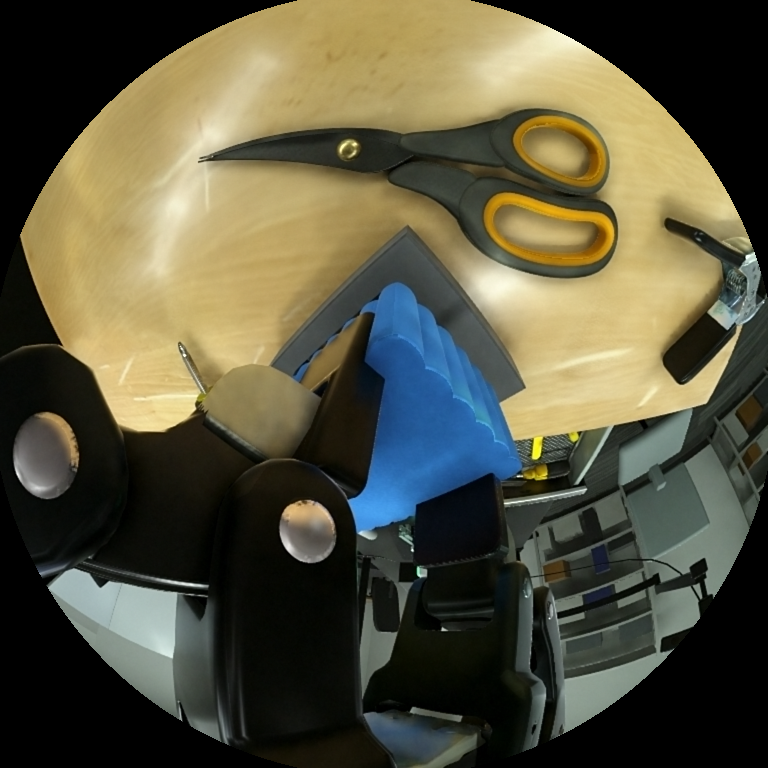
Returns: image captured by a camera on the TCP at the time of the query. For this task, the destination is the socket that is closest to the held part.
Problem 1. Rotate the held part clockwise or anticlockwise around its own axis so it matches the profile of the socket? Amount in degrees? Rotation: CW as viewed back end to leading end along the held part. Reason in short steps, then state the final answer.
Across its leading end, its midline runs from [314, 353] to [419, 438]
Matched to the socket, that would run from [314, 352] to [419, 438]
So it's rolled about 0°
=> 0 deg
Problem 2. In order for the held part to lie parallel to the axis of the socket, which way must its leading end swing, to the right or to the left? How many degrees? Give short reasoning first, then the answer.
Leading end at [372, 401]
10 mm back along its center line: [369, 424]
If it were straight, that would be at [368, 425]
The difference has a component of 0.9 px to the right
At about 3.57 px/mm, that's 0.9 / 3.57 = 0.3 mm
Its back end leans asin(0.3 / 10) = 2° that way, so its leading end points to the left
=> Right, 2 deg
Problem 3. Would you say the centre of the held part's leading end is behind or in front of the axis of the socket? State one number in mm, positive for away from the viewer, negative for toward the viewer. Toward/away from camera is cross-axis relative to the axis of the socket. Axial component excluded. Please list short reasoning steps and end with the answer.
Leading end at [372, 401], socket at [375, 374]
Gap along the axis ≈ 30.3 mm
Pushed straight in, it lands at [381, 348]
Its miss has a component of 27.1 px toward the viewer
Scale that way ≈ 1.98 px/mm
Offset = 27.1 / 1.98 = 13.7 mm
=> -13.7
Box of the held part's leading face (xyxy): [263, 275, 498, 470]
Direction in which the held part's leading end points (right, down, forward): [0.06, -0.61, 0.79]
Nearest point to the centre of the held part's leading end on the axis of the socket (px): [365, 428]
